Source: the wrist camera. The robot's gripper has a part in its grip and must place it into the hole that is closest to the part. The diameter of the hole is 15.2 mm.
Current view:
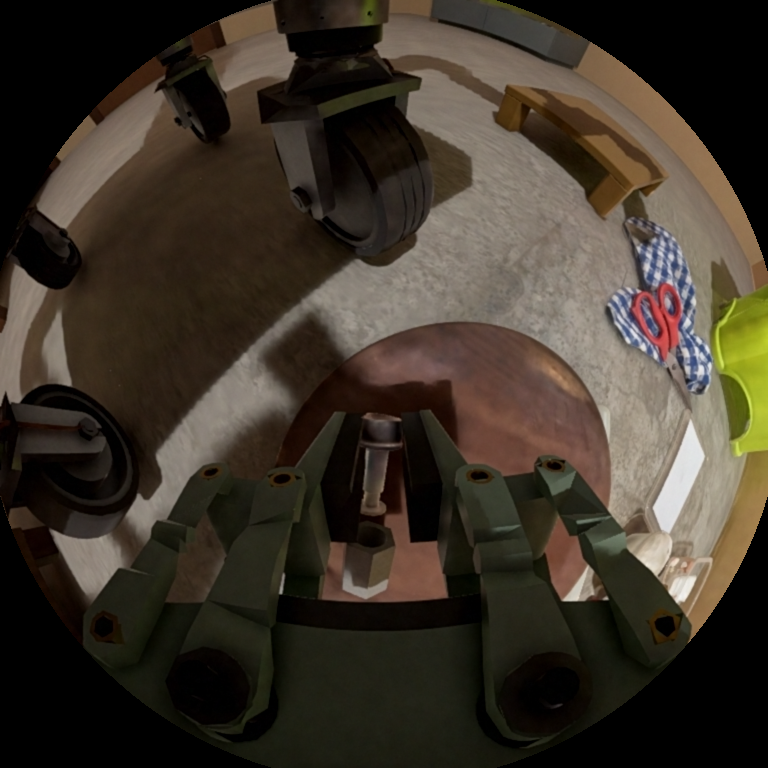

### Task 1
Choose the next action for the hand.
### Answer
Swing the part's rear end 6° closer to the camera, pivoting on its leading end. Move the part 1.5 mm right and 5.0 mm closer to the camera. Then slide it straight in.
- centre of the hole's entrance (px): (370, 536)
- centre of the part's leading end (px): (370, 509)
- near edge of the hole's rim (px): (368, 547)
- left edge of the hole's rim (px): (353, 534)
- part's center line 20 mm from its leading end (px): (375, 468)
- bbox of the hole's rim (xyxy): [353, 526, 386, 547]
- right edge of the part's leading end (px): (385, 511)
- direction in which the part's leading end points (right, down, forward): [-0.12, 0.99, 0.05]
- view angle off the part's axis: 61°
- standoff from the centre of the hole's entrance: 11.9 mm
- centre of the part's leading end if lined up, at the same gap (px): (373, 516)
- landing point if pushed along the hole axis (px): (367, 529)
